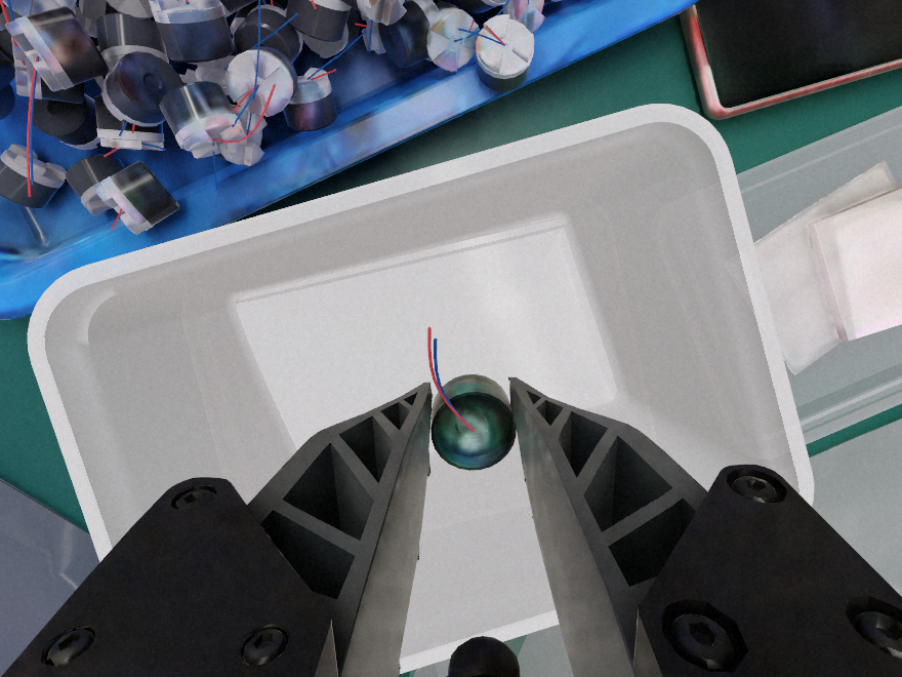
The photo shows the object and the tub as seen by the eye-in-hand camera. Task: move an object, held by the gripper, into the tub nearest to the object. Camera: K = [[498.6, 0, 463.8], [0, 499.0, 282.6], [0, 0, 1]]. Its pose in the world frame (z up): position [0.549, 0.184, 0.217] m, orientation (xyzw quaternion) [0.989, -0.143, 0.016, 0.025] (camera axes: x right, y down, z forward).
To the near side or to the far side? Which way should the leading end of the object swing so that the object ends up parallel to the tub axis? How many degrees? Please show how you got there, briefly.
Leading end at [471, 409]
20 mm back along its center line: [476, 453]
If it were straight, that would be at [476, 438]
The difference has a component of 15.2 px to the far side
At about 4.69 px/mm, that's 15.2 / 4.69 = 3.2 mm
Its tail end leans asin(3.2 / 20) = 9° that way, so its leading end points to the near side
Final answer: 9° to the far side

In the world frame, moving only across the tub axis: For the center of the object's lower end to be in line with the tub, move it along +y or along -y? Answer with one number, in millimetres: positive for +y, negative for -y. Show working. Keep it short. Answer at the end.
Move right ≈ -9.1 mm, along [0.97, -0.23, 0.00]
Move to the far side ≈ 2.1 mm, along [-0.23, -0.97, 0.00]
y: -9.1 × -0.23 + 2.1 × -0.97 = 0.1 mm
Final answer: 0.1

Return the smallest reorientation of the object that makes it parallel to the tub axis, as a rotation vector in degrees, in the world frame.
[-9, 3, 0]

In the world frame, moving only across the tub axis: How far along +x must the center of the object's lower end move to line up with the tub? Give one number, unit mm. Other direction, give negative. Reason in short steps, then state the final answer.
Move right ≈ -9.1 mm, along [0.97, -0.23, 0.00]
Move to the far side ≈ 2.1 mm, along [-0.23, -0.97, 0.00]
x: -9.1 × 0.97 + 2.1 × -0.23 = -9.3 mm
Final answer: -9.3

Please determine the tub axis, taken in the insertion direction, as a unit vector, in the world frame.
[0.00, 0.00, -1.00]

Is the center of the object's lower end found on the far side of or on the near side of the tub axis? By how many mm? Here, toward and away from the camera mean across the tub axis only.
2.1 mm to the near side

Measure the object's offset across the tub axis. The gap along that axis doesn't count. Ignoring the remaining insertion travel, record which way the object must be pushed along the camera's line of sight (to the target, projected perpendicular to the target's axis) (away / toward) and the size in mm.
Away, 2.1 mm

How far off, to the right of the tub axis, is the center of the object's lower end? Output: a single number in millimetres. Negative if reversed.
9.1
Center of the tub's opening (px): [435, 408]
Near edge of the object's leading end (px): [469, 372]
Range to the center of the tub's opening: 13.8 cm
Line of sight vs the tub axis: 17°
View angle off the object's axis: 26°
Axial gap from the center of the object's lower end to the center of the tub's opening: 10.0 mm
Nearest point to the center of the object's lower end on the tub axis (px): [435, 420]
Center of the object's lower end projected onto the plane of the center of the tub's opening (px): [469, 398]
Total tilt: 9°
